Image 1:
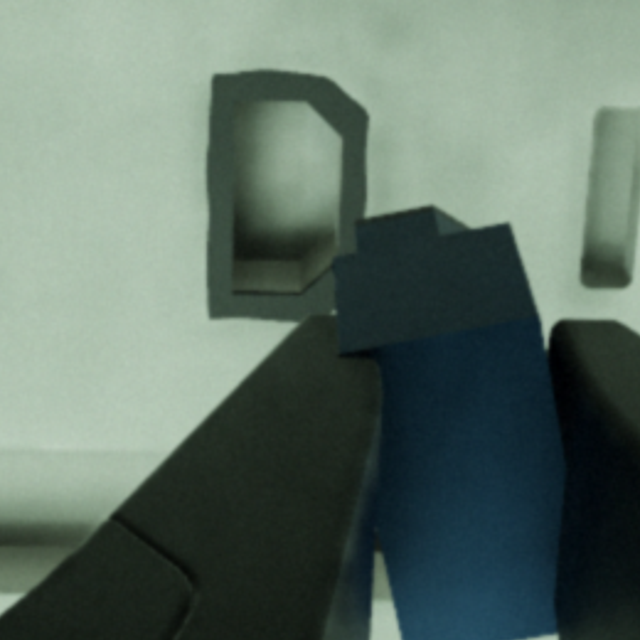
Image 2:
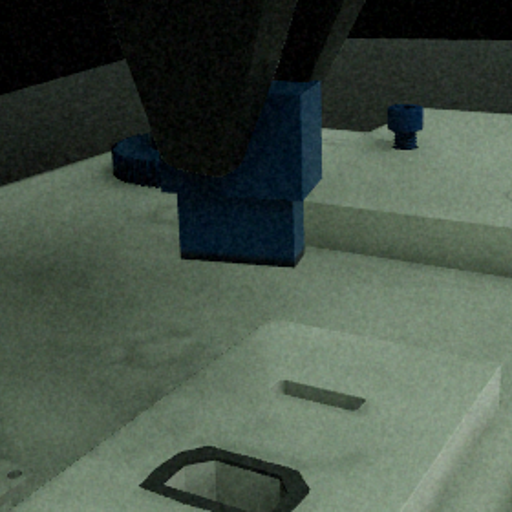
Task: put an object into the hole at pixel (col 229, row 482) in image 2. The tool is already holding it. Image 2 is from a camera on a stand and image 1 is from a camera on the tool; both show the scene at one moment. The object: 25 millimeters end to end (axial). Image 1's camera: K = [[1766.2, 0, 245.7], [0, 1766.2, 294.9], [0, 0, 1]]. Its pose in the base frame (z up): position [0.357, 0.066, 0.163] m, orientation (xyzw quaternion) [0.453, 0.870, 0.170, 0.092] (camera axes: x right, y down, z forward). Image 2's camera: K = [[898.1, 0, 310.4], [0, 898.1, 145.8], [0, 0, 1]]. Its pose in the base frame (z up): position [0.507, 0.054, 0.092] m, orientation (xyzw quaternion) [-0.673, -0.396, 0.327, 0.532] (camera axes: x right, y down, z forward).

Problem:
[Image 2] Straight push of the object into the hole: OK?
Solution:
No. Shift the object 4 mm left and 10 mm to the near side. Then push it straight in.
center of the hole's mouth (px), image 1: (286, 200)
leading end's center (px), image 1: (437, 320)
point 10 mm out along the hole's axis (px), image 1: (288, 240)
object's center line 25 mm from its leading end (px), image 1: (469, 492)
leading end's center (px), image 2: (246, 252)
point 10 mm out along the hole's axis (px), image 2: (226, 420)
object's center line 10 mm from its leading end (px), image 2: (243, 188)
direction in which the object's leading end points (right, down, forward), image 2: [0.02, 0.97, 0.24]
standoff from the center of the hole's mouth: 32 mm
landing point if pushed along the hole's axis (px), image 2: (253, 444)
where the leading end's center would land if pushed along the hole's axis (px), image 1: (403, 179)
